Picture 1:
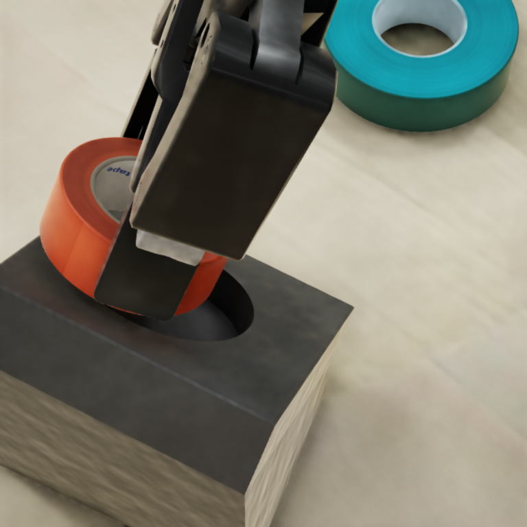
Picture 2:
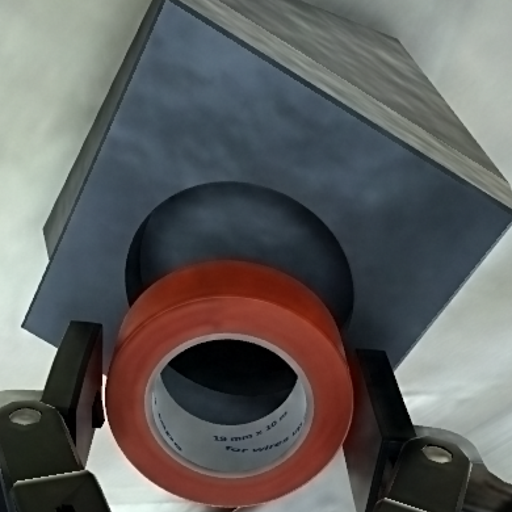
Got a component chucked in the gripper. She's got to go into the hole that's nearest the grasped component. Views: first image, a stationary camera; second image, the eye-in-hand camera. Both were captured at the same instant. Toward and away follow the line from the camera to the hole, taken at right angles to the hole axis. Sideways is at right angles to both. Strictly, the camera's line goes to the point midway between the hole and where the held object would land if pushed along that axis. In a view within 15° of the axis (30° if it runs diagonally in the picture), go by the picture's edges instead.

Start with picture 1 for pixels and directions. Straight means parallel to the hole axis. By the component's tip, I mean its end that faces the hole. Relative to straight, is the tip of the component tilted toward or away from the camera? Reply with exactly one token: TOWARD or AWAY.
AWAY
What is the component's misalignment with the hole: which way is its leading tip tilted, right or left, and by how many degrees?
Left, 3.8 degrees
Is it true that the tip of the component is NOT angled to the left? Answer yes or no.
no
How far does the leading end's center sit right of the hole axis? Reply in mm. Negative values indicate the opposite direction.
-13
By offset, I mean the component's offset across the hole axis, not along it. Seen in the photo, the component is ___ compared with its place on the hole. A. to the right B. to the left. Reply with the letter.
B
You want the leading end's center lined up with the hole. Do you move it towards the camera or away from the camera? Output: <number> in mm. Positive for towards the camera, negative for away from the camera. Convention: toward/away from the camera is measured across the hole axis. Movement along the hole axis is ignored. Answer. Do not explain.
-4
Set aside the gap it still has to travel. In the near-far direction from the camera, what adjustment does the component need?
Move it farther from the camera.
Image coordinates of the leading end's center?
[129, 250]
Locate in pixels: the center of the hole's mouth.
[166, 286]
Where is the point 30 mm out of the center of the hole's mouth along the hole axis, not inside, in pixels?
[200, 196]
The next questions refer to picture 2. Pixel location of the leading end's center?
[229, 364]
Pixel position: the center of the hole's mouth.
[236, 295]
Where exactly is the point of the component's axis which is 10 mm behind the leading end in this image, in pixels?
[228, 385]
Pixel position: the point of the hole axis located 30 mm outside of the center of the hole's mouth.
[206, 354]
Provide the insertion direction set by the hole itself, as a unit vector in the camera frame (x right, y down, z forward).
[0.21, -0.50, 0.84]
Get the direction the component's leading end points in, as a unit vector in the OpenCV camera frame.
[0.01, -0.50, 0.87]
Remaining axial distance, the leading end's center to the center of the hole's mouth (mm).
9 mm
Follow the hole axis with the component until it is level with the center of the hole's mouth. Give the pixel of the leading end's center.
[236, 348]
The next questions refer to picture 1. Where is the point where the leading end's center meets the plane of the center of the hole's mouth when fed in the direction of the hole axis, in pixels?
[120, 275]
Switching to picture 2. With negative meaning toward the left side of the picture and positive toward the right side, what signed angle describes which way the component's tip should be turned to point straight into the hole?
+10.1°
